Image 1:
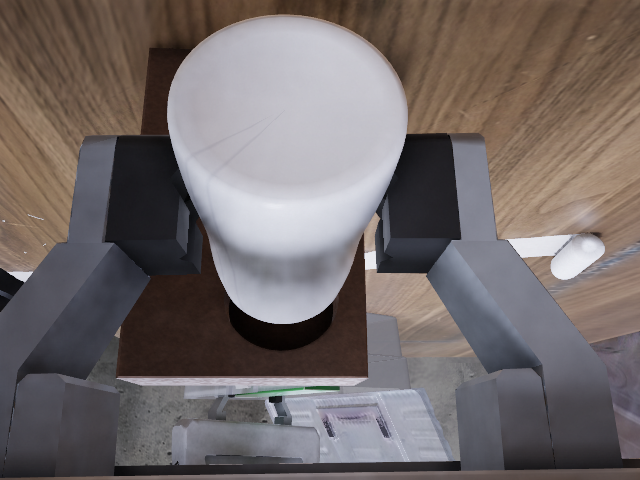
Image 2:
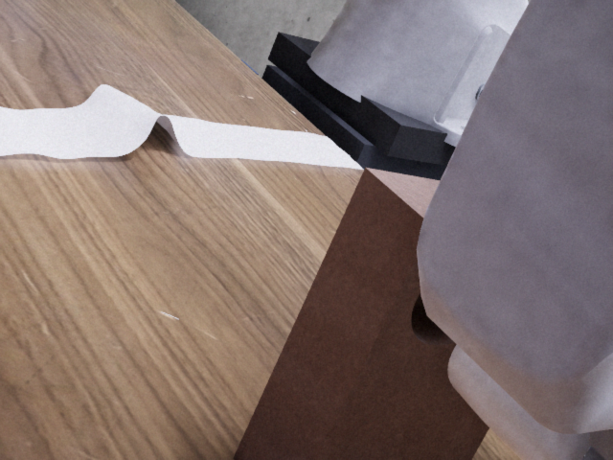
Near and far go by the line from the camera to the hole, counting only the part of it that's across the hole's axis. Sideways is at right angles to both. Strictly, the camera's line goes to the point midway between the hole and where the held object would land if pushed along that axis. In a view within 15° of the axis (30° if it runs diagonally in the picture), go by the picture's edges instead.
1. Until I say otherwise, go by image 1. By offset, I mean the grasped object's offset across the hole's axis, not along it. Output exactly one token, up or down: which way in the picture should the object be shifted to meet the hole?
down

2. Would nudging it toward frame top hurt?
Yes

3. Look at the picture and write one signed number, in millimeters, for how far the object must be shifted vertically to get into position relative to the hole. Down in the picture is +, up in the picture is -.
+3 mm
